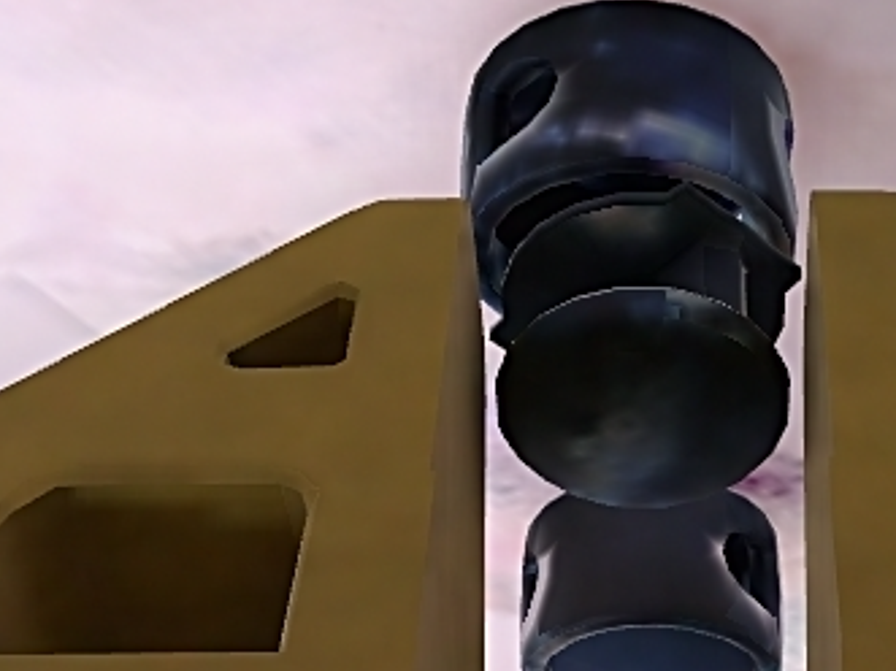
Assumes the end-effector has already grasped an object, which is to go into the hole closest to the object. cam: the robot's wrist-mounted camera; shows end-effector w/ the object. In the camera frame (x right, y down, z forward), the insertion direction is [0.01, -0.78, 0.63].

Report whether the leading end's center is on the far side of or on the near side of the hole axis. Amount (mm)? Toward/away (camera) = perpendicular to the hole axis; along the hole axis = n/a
near side, 2.3 mm

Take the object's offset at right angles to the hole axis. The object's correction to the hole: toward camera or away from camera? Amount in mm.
Away from camera, 2.3 mm.

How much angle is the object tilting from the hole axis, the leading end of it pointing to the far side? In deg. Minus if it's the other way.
9.8
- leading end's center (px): [643, 294]
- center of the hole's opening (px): [627, 263]
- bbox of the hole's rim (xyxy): [489, 176, 766, 342]
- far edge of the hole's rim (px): [627, 343]
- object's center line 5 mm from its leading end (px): [642, 372]
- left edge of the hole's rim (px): [488, 262]
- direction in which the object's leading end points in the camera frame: [0.02, -0.66, 0.75]
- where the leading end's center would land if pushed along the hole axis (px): [643, 234]
